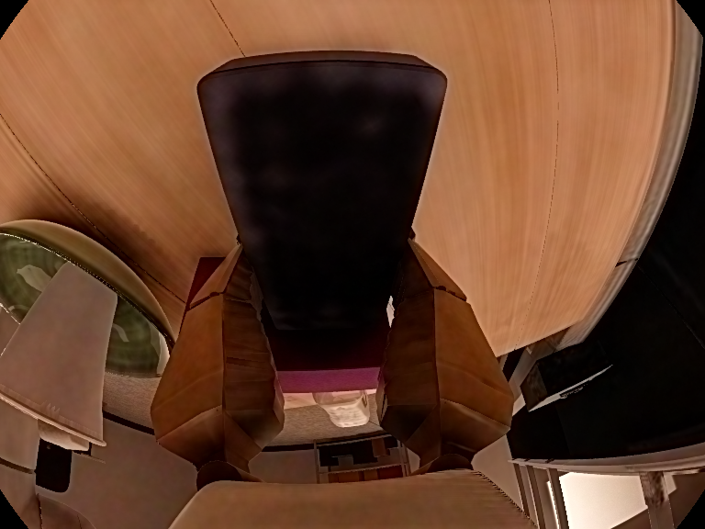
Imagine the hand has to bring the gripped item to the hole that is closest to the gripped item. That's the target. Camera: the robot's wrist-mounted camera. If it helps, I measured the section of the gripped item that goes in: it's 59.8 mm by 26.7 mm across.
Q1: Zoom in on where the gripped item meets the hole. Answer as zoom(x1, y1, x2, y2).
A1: zoom(110, 10, 500, 400)
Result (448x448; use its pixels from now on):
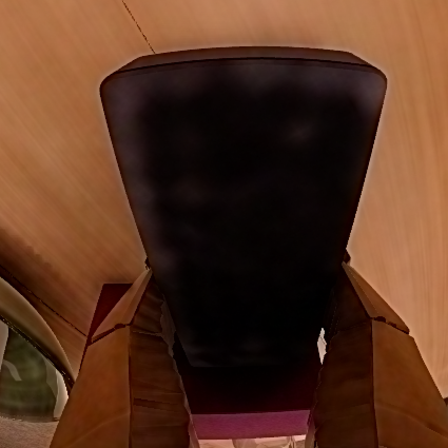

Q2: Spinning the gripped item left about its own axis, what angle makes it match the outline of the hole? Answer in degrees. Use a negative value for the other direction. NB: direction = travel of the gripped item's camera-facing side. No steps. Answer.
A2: -1

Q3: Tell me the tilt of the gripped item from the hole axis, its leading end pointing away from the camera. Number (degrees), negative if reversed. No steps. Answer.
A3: 1

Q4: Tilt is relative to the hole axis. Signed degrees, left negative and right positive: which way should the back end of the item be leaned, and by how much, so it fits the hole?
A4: +4°

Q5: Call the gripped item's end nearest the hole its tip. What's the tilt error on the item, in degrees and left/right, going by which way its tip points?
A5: 4° right

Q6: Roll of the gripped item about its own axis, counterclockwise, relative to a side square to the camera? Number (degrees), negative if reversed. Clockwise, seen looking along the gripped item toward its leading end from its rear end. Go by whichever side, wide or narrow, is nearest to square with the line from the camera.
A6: -1

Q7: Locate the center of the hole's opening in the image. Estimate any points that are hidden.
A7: [181, 348]

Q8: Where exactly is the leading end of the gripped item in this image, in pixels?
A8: [250, 343]

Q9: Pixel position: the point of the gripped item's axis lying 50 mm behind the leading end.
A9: [247, 274]

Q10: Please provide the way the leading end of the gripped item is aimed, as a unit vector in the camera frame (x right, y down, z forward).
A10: [-0.04, 0.65, 0.76]

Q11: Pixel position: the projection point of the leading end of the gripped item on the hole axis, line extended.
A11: [180, 343]

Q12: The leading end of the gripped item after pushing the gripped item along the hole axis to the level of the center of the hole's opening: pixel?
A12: [250, 348]
